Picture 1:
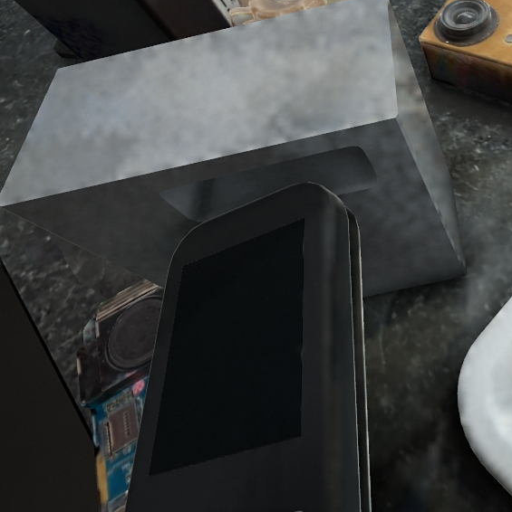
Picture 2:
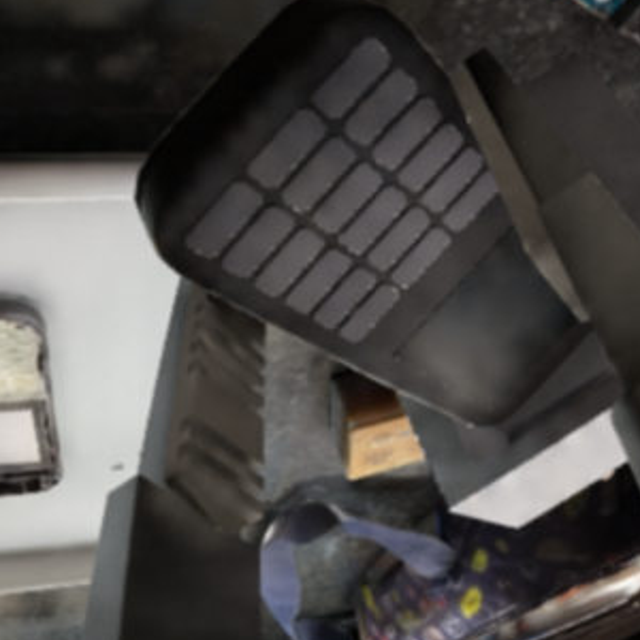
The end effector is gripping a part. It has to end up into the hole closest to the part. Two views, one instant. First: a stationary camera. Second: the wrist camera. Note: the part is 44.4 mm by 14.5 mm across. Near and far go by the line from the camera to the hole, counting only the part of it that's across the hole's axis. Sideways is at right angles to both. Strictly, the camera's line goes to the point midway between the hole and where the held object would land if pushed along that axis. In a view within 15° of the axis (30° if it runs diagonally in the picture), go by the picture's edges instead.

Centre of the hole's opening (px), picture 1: (272, 187)
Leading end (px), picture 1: (267, 212)
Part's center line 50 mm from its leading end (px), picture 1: (249, 455)
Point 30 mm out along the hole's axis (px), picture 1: (261, 316)
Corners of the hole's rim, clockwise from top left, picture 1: (150, 190), (359, 144), (383, 185), (199, 225)
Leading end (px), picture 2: (542, 349)
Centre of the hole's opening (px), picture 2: (543, 382)
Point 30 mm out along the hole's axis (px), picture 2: (488, 342)
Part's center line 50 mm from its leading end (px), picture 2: (436, 265)
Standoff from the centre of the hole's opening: 0.27 cm
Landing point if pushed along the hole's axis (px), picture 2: (546, 352)
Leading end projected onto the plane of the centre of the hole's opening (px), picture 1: (268, 202)

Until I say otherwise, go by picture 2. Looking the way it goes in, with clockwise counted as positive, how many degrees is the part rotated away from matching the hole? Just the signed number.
-13.4

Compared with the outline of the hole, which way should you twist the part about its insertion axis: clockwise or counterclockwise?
Twist it clockwise.

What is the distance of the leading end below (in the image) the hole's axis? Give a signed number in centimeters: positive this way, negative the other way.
-0.70

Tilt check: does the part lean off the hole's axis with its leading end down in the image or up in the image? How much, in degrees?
Up, 0.3°

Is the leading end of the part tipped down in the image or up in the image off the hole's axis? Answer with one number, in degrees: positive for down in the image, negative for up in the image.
-0.3

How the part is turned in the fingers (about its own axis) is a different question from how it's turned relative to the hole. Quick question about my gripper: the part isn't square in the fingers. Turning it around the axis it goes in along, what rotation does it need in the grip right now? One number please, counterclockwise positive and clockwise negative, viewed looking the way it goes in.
-15.7°

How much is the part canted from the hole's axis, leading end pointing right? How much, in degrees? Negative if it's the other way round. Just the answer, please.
0.8
